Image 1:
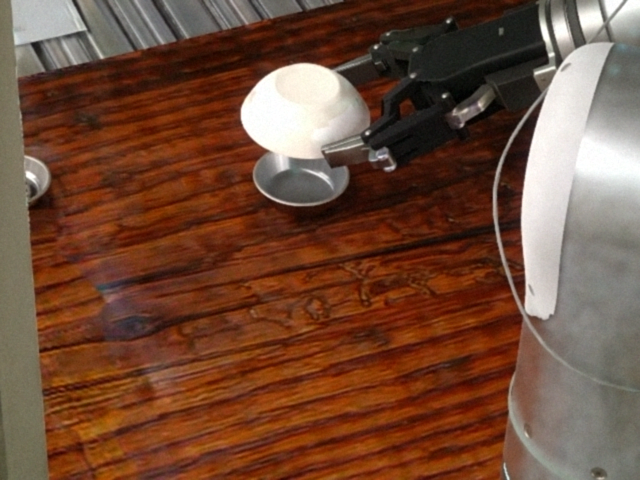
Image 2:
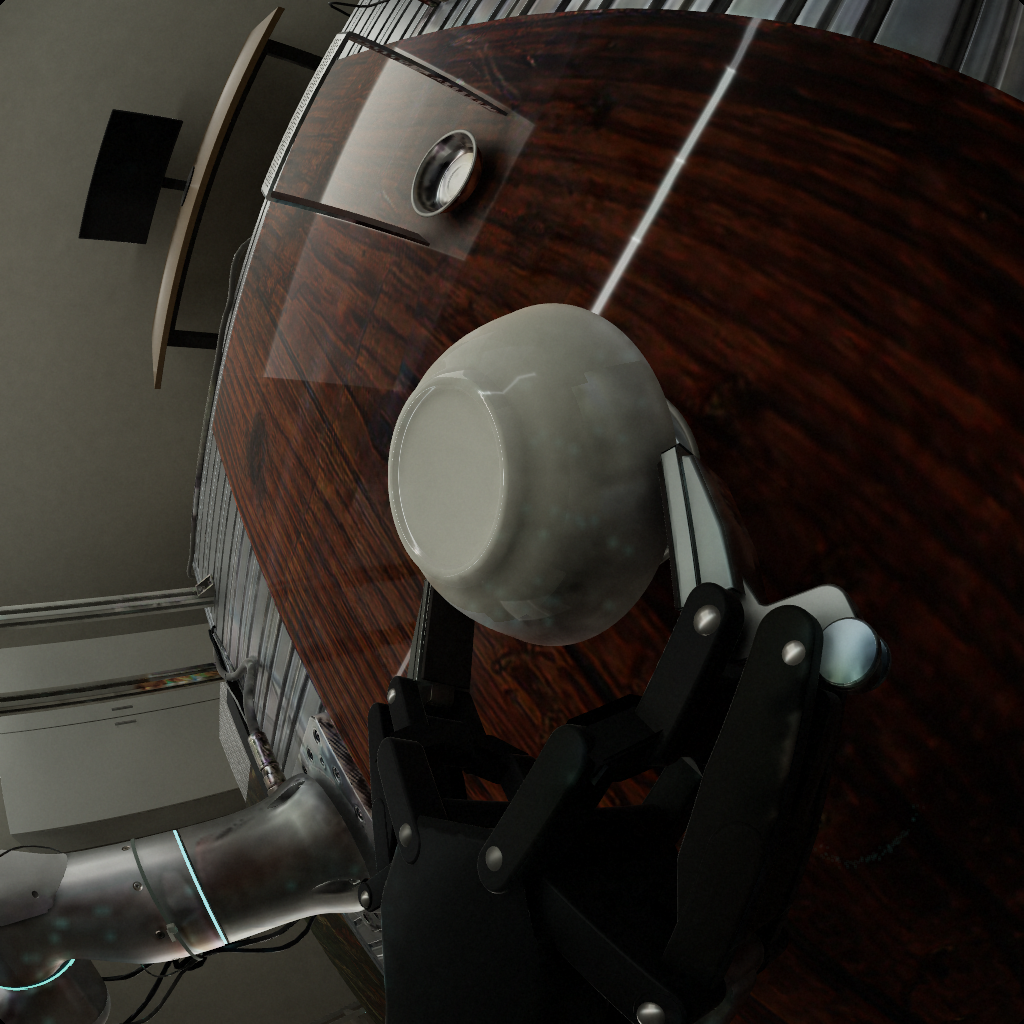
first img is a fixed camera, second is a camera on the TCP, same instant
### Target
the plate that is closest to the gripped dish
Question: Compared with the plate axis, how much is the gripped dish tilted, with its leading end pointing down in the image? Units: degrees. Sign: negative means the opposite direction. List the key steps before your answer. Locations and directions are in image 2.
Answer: Leading end at (527, 475)
30 mm back along its center line: (445, 477)
If it were straight, that would be at (448, 475)
The difference has a component of 2.1 px down in the image
At about 3.97 px/mm, that's 2.1 / 3.97 = 0.5 mm
Its tail end leans asin(0.5 / 30) = 1° that way, so its leading end points up in the image
So: -1
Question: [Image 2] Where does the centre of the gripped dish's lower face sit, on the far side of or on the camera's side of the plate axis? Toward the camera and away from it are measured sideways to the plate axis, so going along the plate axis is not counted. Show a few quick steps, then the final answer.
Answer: Image 2: leading end at (527, 475), plate at (608, 479)
Image 1: leading end at (305, 116), plate at (301, 174)
Let g be the gap along the axis, d the offset away from image 2's camera, and s the offset downward in image 2
s ≈ -1.0 mm
In image 2 it looks 23.6 mm out along the axis: 0.53 g + 0.85 d = 23.6
In image 1 it looks 44.3 mm out along the axis: 0.78 g - 0.55 d - 0.3 s = 44.3
Solving: g = 52.8 mm, d = -5.1 mm
So: camera's side
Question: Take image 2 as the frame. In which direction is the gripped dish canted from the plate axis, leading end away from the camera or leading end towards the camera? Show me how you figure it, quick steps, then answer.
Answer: If it were straight, the gripped dish would be seen about 41° from end-on
It's seen about 44° from end-on
Its tail end leans 44 - 41 = 3° away from the camera, so its leading end points towards the camera
So: towards
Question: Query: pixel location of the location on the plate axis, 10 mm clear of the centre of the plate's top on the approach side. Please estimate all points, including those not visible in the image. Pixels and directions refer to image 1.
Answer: (301, 164)
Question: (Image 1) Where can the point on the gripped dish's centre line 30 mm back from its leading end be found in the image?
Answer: (306, 86)
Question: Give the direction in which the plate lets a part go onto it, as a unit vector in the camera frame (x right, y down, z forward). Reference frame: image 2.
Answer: [0.69, -0.05, 0.73]
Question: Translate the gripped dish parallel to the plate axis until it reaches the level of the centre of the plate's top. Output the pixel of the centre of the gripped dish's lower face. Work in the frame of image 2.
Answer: (620, 476)
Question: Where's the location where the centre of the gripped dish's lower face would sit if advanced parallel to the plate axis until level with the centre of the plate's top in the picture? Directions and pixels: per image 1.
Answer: (303, 169)
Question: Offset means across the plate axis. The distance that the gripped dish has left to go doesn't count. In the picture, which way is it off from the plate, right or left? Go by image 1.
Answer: right
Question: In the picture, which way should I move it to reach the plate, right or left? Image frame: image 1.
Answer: left
